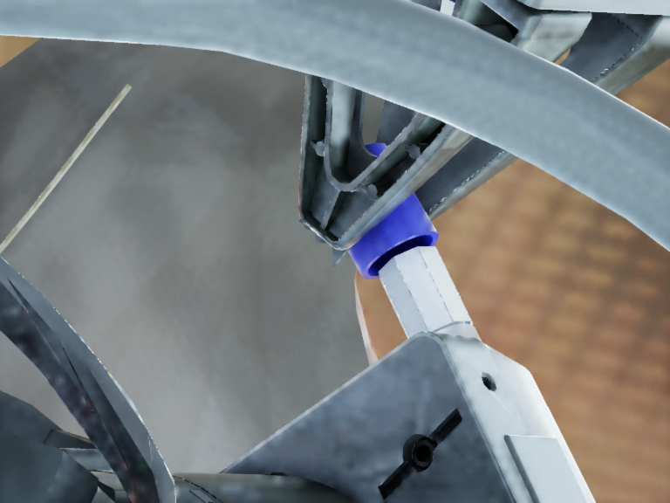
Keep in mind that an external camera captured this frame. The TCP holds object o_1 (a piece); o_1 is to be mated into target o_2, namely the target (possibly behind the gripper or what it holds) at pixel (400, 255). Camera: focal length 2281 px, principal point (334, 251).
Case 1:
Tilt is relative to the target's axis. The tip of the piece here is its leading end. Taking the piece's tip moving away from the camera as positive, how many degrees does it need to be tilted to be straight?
-8°

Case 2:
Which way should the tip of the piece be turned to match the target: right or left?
Left

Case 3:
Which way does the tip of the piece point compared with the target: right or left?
Right

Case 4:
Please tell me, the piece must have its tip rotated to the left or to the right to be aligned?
To the left.

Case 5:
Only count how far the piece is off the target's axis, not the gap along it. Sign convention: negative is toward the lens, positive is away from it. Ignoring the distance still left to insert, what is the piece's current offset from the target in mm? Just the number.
1.5

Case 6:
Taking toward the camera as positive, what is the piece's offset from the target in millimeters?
-1.5 mm

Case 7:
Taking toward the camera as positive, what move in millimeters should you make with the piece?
1.5 mm
